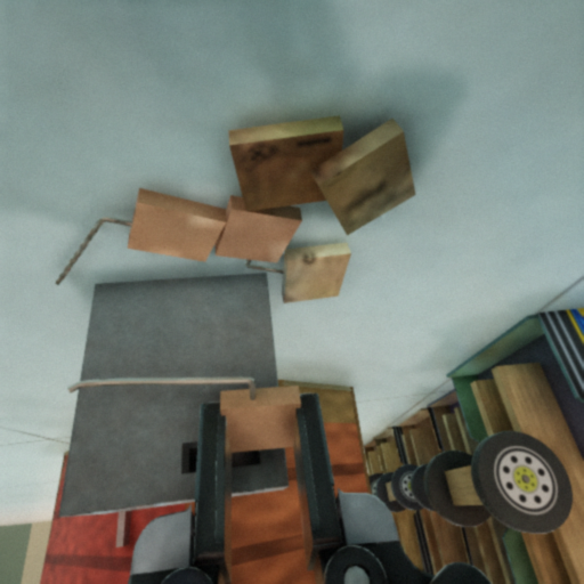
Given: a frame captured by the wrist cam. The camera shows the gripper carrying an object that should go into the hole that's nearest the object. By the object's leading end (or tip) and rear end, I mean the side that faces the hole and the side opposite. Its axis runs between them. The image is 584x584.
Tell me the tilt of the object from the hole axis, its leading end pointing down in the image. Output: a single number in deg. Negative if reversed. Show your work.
Leading end at [261, 441]
30 mm back along its center line: [260, 385]
If it were straight, that would be at [261, 423]
The difference has a component of 39.0 px up in the image
At about 4.11 px/mm, that's 39.0 / 4.11 = 9.5 mm
Its rear end leans asin(9.5 / 30) = 18° that way, so its leading end points down in the image
Answer: +18
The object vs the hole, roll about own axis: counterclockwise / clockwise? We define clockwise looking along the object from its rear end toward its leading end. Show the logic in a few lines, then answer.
Across its leading end, its midline runs from [227, 444] to [295, 438]
Matched to the hole, that would run from [227, 444] to [295, 437]
So it's rolled about 2° clockwise
Answer: clockwise
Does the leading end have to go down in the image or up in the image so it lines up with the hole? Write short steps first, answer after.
Leading end at [261, 441], hole at [221, 453]
Gap along the axis ≈ 6.5 mm
Pushed straight in, it lands at [261, 443]
Its miss has a component of 10.1 px up in the image
Scale that way ≈ 3.35 px/mm
Offset = 10.1 / 3.35 = 3.0 mm
Answer: down
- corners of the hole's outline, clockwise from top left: [182, 443], [258, 434], [260, 464], [181, 474]
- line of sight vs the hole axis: 8 degrees
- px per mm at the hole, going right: 3.2
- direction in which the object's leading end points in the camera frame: [-0.04, 0.74, 0.67]
